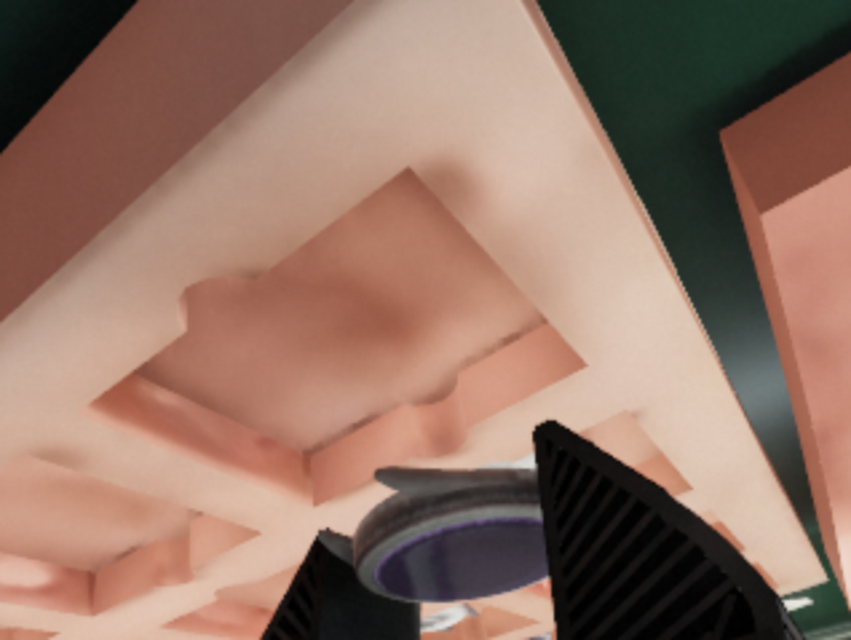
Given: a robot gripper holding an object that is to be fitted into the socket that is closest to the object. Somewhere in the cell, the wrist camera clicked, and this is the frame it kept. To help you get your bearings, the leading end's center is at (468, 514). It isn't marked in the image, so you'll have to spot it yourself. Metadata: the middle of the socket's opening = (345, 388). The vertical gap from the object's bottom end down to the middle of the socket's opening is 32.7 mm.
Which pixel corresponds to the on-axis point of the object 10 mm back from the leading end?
(477, 565)
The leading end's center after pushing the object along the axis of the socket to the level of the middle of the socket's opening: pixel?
(442, 368)
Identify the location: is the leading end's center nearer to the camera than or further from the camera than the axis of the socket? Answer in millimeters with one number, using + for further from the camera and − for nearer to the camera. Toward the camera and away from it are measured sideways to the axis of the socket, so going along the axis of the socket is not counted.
-2.7
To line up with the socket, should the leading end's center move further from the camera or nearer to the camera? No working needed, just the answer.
further
